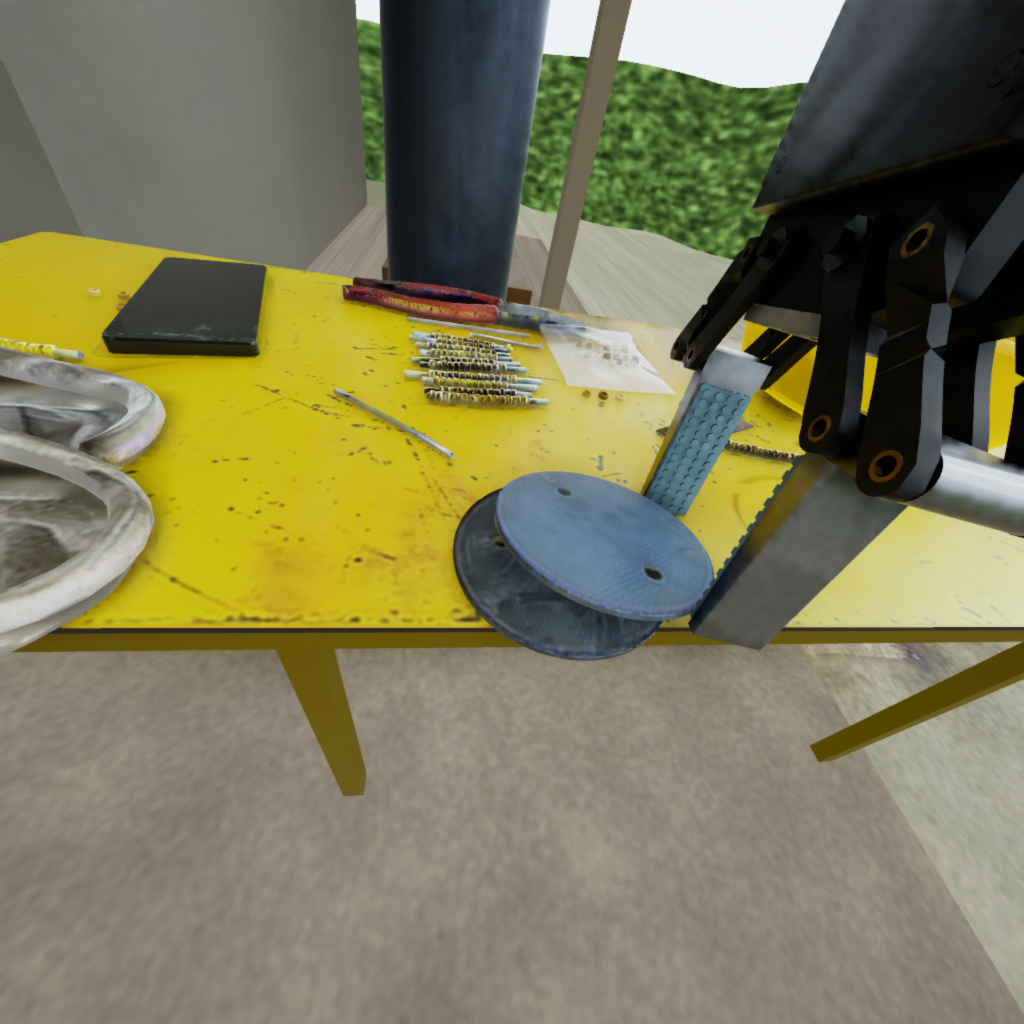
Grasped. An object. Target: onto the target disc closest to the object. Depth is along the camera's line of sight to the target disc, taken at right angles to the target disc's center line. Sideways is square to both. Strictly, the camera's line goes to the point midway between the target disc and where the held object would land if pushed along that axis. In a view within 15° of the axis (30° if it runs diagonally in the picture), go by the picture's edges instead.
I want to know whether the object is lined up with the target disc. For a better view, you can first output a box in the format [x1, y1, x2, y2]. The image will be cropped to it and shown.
[360, 280, 920, 840]
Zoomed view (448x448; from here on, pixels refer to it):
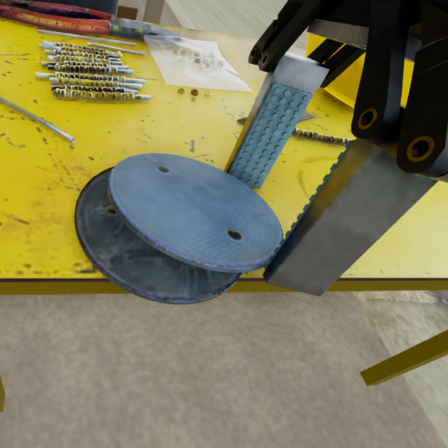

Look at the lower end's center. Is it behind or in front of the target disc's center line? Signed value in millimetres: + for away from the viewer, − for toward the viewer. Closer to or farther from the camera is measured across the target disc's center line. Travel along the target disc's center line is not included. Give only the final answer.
9.7

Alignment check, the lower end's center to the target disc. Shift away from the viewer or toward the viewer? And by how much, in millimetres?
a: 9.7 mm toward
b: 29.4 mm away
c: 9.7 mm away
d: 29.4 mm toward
a

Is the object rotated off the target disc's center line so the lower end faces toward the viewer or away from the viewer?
toward

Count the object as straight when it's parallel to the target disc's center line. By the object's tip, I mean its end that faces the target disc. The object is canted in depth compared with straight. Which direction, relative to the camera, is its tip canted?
Toward the camera
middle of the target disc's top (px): x=162, y=218
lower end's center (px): x=193, y=202
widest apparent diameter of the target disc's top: 182 px
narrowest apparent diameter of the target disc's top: 132 px
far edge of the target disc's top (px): x=185, y=170
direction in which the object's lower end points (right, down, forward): [-0.23, 0.81, 0.54]
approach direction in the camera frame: [-0.17, 0.72, 0.68]
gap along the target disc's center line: 9.5 mm
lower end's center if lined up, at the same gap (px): x=167, y=205
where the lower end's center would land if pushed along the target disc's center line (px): x=187, y=214
